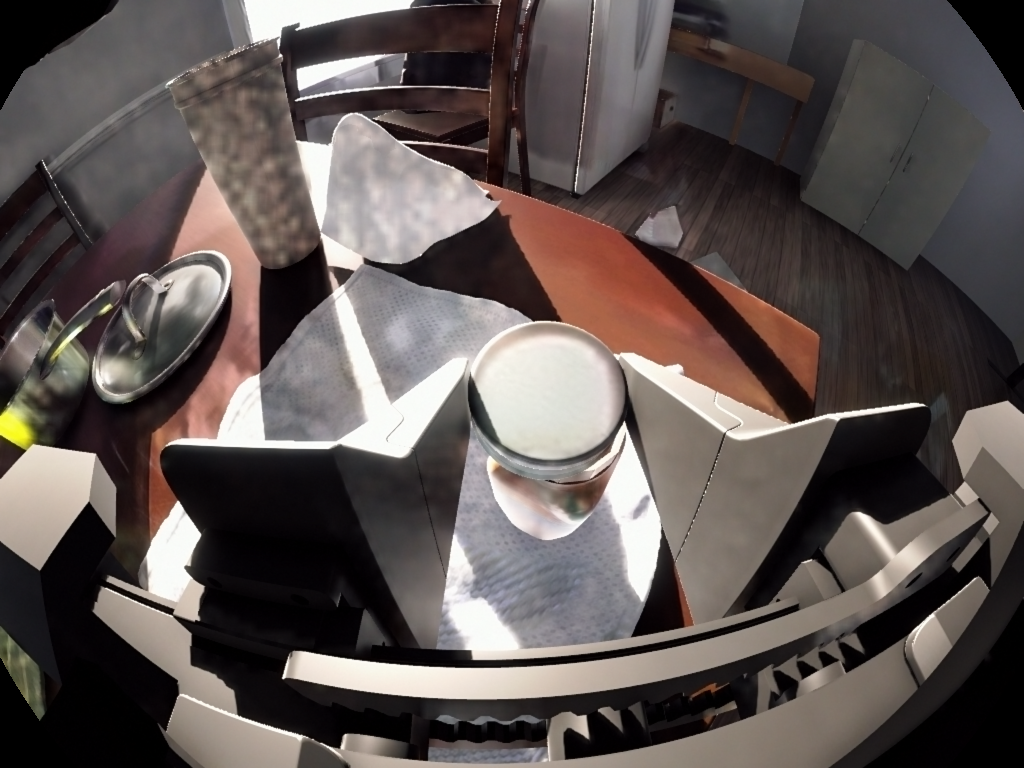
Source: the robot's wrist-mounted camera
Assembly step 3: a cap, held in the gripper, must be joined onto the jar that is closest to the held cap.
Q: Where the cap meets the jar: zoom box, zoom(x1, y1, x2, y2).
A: zoom(450, 280, 710, 540)
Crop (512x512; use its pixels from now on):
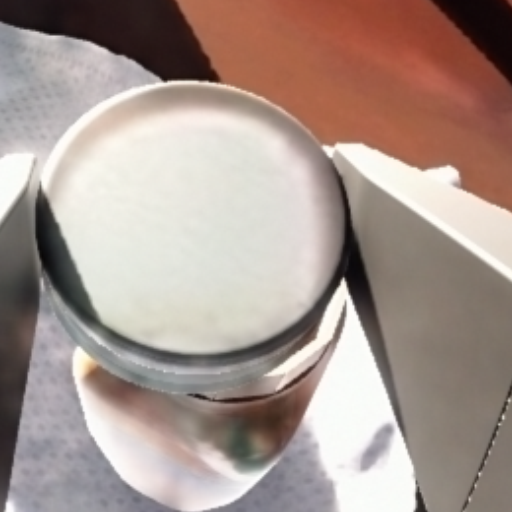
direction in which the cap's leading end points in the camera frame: [-0.01, 0.47, 0.88]
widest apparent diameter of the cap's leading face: 293 px
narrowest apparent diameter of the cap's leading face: 266 px
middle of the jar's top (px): [235, 269]
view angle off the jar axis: 29°
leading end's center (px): [188, 250]
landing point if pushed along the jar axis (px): [183, 277]
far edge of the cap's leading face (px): [217, 130]

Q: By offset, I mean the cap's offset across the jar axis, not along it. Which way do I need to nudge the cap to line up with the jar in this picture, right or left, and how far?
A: Right, 7.4 mm

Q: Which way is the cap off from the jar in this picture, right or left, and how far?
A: Left, 7.4 mm
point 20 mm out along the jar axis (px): [255, 198]
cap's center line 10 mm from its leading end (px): [194, 218]
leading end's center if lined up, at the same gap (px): [242, 242]

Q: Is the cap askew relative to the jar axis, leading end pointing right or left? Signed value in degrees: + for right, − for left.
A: -1

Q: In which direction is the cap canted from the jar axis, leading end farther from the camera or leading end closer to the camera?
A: farther

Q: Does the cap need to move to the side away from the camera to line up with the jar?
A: Yes
